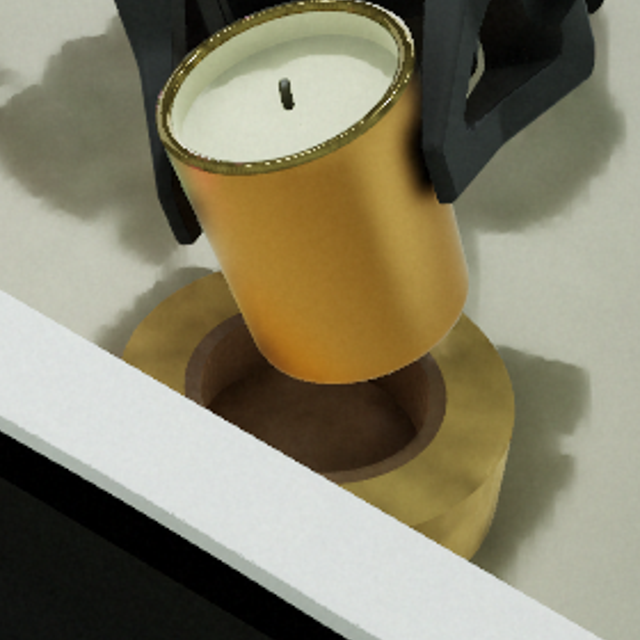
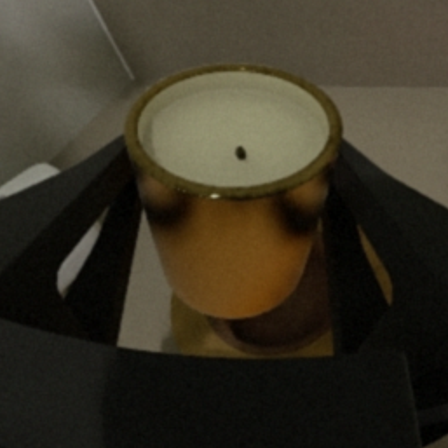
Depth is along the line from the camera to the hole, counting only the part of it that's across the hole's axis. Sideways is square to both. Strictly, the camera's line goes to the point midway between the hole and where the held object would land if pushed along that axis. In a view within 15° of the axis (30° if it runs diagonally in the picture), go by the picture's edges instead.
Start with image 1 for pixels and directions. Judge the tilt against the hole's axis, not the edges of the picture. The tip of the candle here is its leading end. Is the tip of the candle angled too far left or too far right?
Too far right
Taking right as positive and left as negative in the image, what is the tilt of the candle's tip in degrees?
20°
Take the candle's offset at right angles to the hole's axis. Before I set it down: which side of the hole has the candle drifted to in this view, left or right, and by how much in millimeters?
Right, 7.9 millimeters
